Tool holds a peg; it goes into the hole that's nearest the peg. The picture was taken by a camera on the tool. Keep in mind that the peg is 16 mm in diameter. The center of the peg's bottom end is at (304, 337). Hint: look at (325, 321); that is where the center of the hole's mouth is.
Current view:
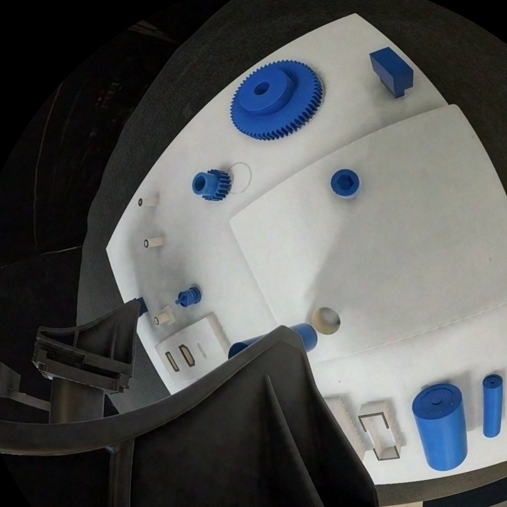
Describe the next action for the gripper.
Tilt the peg's rear end 7 degrees right and 12 degrees down in the image, pivoting on its leading end. Shift the peg 8.1 mm right and 6.0 mm up in the image. Then push it straight in.
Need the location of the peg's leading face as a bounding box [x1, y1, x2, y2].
[292, 323, 317, 351]
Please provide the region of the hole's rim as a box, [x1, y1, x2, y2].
[311, 307, 340, 334]
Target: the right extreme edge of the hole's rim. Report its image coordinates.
(340, 323)
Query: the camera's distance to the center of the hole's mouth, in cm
13.2 cm
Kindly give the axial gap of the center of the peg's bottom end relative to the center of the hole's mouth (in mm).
12.2 mm
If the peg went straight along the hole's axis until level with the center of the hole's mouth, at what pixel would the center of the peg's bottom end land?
(312, 328)
